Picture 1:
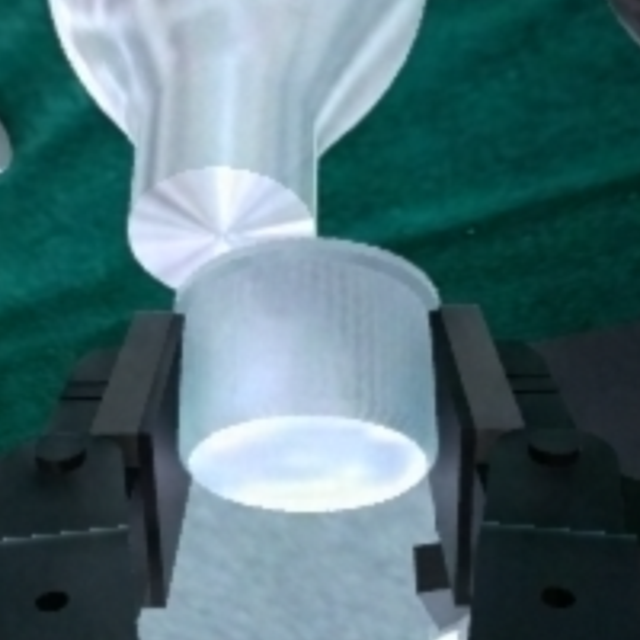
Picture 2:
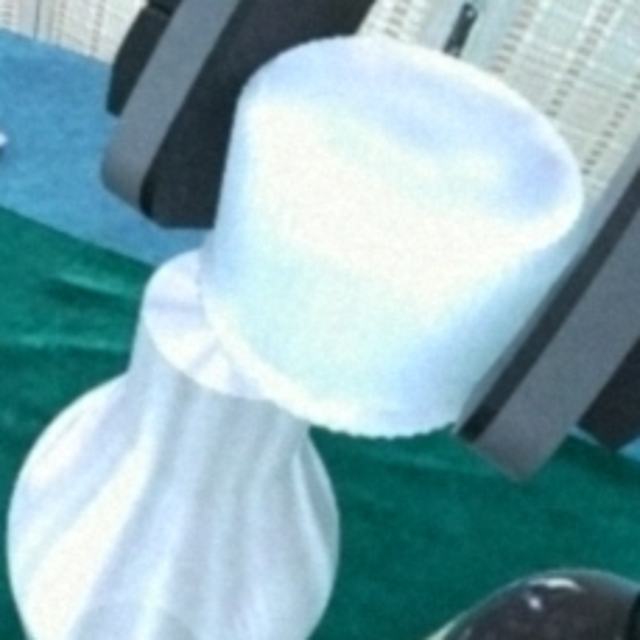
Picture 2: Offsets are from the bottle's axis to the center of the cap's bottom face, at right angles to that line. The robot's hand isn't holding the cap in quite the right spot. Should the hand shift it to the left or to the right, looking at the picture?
It should shift it to the left.

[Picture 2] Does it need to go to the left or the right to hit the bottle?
left

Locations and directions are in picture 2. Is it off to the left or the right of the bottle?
right

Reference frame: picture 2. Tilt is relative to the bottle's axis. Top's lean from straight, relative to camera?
8° toward the camera.

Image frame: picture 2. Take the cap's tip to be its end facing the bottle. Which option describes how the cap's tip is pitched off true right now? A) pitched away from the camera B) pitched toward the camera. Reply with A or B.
A

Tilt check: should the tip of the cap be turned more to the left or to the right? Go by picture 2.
left

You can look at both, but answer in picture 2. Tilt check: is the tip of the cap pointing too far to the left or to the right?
right

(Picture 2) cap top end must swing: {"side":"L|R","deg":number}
{"side":"R","deg":3}

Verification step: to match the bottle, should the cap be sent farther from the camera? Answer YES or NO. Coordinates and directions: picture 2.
YES

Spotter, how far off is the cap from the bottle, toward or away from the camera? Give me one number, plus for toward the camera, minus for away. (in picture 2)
+3.9 mm
